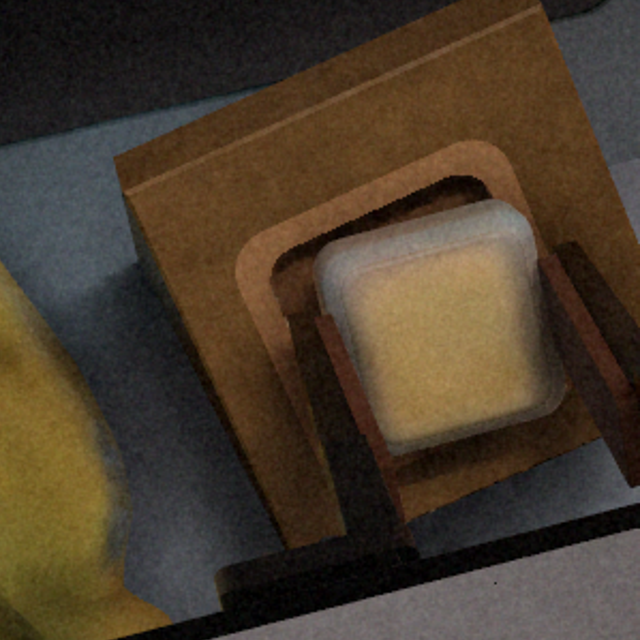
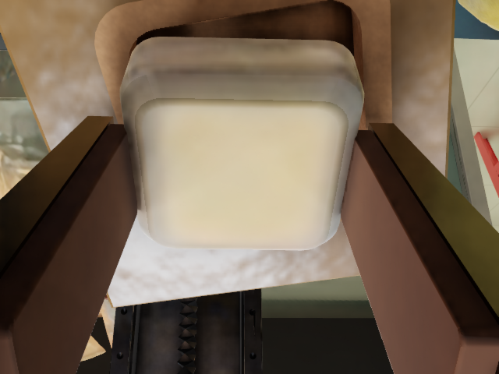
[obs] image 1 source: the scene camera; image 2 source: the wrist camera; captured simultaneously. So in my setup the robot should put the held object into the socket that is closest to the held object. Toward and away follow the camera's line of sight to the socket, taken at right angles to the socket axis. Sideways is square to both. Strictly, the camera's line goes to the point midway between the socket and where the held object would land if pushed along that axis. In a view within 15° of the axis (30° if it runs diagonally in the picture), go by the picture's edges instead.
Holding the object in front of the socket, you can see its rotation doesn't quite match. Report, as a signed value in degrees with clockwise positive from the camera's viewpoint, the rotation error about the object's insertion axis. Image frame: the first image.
+10.5 degrees
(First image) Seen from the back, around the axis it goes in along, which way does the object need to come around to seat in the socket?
Counterclockwise
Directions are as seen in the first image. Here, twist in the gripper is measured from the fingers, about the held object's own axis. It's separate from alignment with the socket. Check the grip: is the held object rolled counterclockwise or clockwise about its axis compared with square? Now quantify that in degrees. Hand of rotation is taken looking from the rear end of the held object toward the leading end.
Clockwise, 0.1°
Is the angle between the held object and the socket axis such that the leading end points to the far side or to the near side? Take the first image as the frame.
Far side
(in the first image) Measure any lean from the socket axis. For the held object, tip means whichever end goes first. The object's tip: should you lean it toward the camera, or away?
toward
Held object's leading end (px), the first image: (433, 322)
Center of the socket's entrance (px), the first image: (413, 314)
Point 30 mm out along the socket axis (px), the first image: (447, 383)
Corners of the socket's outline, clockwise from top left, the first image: (258, 261), (478, 163), (564, 367), (349, 461)
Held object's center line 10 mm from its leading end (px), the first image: (444, 334)
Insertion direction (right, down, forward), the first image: [-0.08, -0.36, 0.93]
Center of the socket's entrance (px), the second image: (256, 124)
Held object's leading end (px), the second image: (241, 131)
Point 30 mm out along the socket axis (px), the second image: (263, 229)
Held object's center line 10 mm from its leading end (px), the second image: (240, 169)
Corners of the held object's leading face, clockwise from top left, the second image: (126, 31), (360, 38), (329, 207), (147, 203)
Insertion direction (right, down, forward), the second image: [-0.02, -0.54, 0.84]
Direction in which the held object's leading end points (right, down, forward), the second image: [0.00, -0.66, 0.75]
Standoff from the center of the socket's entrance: 3.8 mm
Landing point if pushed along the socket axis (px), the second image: (240, 121)
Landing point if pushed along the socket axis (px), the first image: (429, 313)
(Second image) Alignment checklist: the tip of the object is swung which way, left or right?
right
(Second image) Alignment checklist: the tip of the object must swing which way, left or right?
left
